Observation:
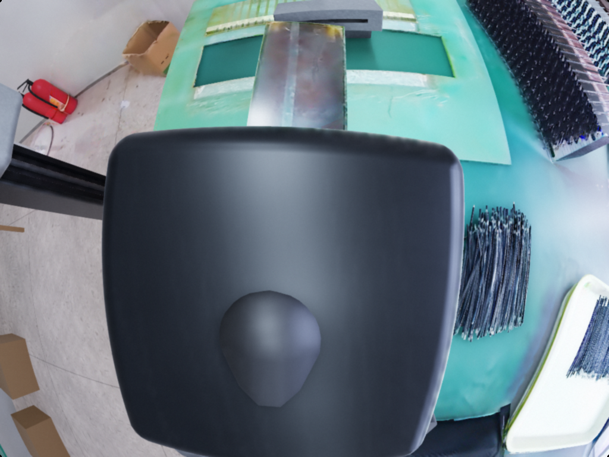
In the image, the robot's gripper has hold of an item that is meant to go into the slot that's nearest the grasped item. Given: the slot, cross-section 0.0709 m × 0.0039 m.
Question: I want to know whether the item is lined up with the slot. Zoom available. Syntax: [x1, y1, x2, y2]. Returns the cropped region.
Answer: [200, 0, 410, 210]
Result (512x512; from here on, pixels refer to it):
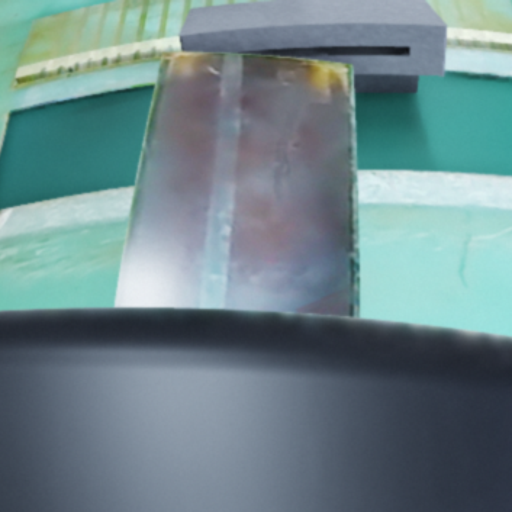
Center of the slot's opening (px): (314, 51)
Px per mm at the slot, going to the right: 2.7
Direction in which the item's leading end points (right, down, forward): [0.05, -0.99, 0.11]
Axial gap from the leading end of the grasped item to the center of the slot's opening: 0.7 mm
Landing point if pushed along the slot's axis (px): (257, 56)
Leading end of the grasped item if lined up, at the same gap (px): (314, 52)
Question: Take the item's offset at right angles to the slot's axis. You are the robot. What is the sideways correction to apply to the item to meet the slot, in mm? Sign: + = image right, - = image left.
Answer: +20.8 mm
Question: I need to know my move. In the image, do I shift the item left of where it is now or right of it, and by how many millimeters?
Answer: Right of it, 20.8 mm
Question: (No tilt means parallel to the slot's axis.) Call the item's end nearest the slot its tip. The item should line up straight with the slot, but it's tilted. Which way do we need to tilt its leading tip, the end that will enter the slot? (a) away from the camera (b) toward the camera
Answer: a
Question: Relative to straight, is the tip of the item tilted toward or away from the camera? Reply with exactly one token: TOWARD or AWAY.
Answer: TOWARD
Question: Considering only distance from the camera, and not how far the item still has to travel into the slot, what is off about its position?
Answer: It is too far from the camera
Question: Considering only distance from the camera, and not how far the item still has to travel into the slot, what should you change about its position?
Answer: Move it closer to the camera
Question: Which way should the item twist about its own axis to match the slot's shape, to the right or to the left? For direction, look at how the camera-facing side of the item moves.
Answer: Left
